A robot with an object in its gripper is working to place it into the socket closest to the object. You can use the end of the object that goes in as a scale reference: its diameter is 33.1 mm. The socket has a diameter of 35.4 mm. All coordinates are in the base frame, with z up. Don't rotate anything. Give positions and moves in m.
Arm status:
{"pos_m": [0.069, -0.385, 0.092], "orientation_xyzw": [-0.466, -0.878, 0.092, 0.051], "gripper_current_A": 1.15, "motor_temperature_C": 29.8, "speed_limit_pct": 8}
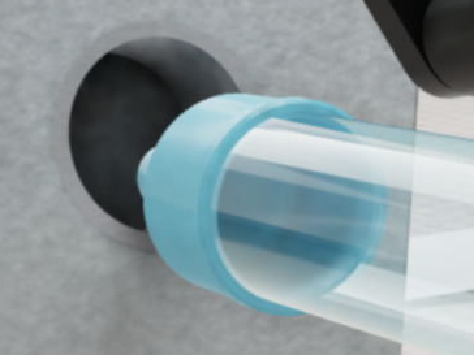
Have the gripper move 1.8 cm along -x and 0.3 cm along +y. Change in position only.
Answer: [-0.018, 0.003, 0.000]
